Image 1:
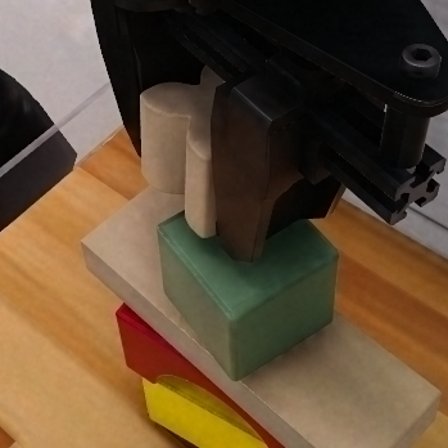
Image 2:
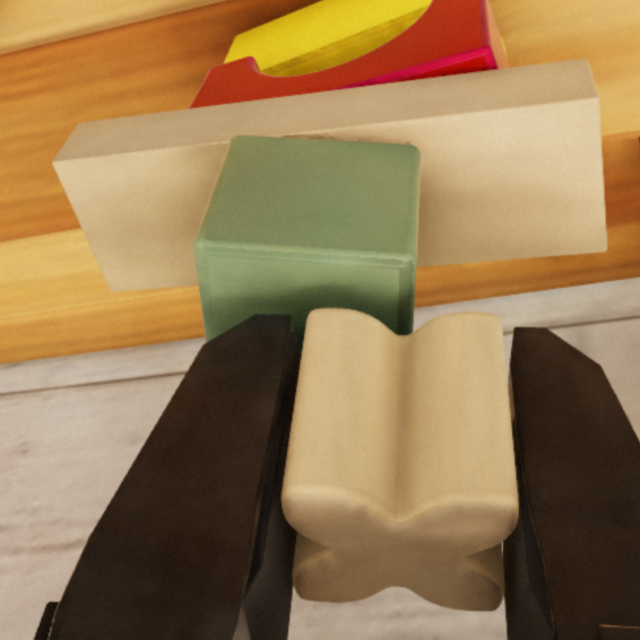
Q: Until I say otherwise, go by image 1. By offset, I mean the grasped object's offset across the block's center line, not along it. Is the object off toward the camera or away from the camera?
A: away from the camera
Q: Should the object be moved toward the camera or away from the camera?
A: toward the camera
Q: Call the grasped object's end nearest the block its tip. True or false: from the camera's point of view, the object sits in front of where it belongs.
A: False
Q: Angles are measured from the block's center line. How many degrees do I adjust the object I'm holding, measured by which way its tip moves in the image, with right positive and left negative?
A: 3°
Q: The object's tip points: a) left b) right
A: a
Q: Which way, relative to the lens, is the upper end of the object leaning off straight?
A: Away from the lens
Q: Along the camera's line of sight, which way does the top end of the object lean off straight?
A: Away from the camera
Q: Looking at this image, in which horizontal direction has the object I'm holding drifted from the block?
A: To the left.
